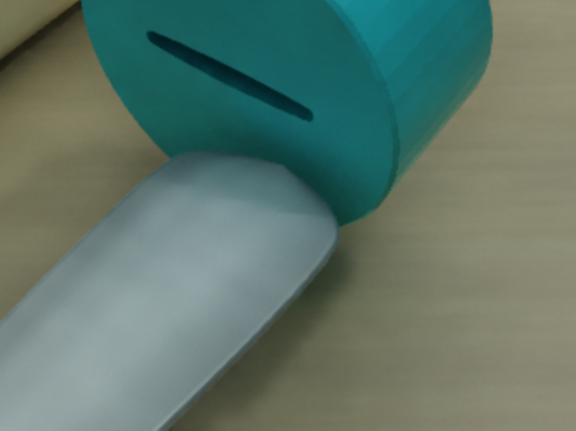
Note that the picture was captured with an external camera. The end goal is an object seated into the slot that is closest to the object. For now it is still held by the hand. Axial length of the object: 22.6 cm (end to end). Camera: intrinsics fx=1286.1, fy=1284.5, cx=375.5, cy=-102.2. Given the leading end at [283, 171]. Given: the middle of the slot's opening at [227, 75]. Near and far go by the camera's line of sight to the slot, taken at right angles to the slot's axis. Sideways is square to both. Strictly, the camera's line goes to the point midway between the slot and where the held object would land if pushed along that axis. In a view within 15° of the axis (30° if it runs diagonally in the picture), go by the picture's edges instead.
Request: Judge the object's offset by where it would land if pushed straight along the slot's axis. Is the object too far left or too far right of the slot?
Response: right
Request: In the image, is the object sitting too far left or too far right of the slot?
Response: Right
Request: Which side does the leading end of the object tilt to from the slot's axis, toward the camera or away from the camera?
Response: Away
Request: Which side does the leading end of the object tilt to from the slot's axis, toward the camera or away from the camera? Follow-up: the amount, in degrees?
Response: Away, 4 degrees
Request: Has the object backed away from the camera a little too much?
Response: Yes
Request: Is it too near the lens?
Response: No
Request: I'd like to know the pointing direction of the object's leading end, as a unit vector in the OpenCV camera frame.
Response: [0.52, -0.43, 0.74]
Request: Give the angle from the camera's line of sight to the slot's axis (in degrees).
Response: 56 degrees
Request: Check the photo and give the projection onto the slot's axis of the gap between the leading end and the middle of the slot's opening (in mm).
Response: 2.0 mm
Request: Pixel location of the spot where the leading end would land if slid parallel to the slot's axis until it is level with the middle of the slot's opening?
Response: [293, 160]
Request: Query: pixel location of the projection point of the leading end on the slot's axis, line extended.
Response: [216, 85]
